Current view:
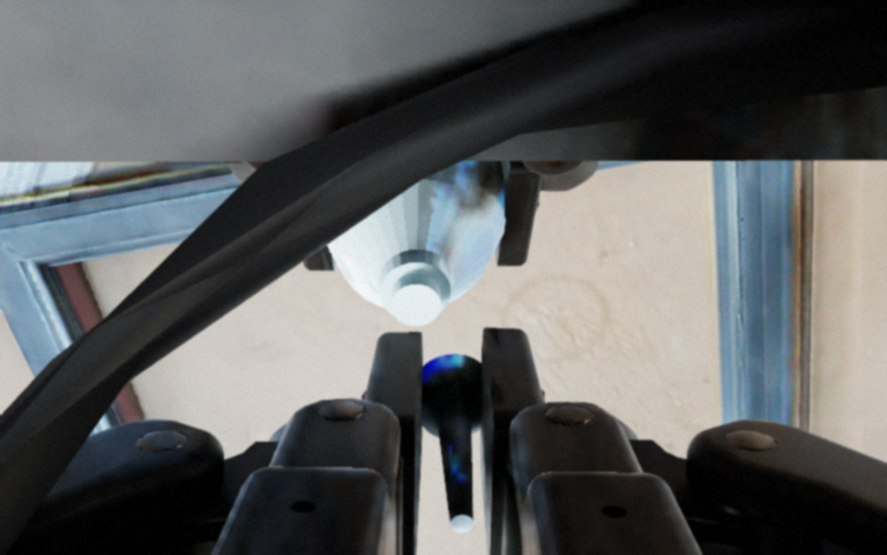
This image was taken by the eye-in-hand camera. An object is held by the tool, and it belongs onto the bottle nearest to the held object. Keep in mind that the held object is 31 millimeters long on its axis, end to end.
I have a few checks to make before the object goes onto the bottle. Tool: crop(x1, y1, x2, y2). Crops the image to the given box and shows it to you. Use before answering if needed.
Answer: crop(260, 165, 650, 555)
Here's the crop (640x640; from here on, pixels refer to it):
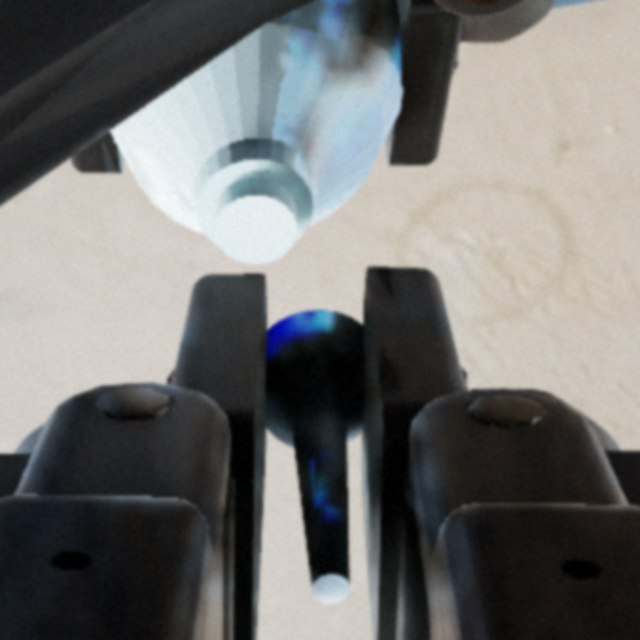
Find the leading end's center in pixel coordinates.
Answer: (315, 368)
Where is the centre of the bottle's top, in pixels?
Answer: (255, 230)
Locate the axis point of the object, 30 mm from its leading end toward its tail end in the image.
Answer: (332, 583)
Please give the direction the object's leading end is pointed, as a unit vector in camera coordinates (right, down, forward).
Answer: [-0.04, -0.47, 0.88]
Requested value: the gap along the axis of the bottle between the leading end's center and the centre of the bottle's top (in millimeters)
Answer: 27 mm
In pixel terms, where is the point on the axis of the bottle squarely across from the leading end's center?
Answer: (259, 386)
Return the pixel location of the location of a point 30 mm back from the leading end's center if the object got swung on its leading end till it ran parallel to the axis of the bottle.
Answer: (331, 601)
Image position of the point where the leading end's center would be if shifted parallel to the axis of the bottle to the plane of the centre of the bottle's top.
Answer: (304, 214)
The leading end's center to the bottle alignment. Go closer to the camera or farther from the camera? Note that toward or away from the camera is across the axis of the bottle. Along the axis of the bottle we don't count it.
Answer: Farther
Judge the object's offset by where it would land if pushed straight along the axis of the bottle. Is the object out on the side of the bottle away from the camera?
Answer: No
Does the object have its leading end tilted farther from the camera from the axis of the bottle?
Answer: Yes
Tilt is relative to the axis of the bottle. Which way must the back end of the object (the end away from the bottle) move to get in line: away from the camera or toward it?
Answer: Away from the camera
